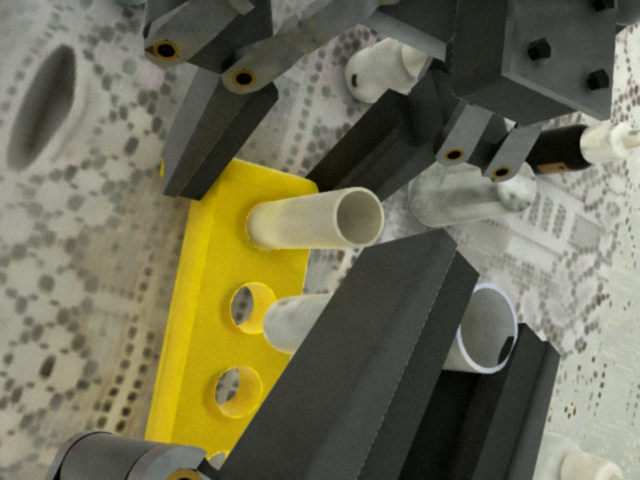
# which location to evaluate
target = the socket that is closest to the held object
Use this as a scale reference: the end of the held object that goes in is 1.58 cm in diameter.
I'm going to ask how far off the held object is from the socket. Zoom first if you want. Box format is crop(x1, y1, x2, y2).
crop(190, 260, 360, 430)
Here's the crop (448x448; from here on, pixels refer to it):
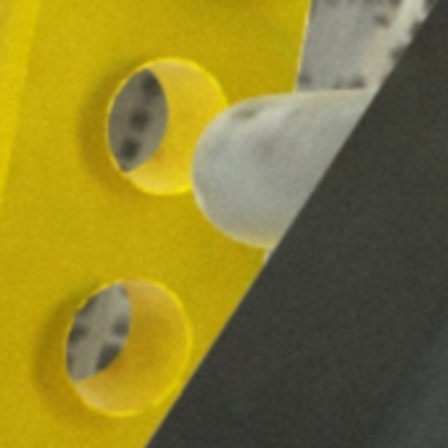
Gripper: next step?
Swing the held object's tail end 6.1 degrees toward the bottom of the picture and 2.7 degrees toward the viewer, pivoting on its leading end. Shift the held object 3.3 mm toward the top of the picture and 4.9 mm away from the viewer. Then slide it straight in.
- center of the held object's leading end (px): (238,171)
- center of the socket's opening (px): (169,126)
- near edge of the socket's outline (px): (110,113)
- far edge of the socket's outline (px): (225,138)
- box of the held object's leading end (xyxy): [184, 109, 290, 233]
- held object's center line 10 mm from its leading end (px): (288,171)
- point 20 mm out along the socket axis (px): (242,141)
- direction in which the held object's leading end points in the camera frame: [-0.56, 0.10, 0.82]
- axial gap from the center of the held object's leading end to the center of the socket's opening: 30.0 mm
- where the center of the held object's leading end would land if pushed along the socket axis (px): (127,145)
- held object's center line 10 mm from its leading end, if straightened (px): (282,181)
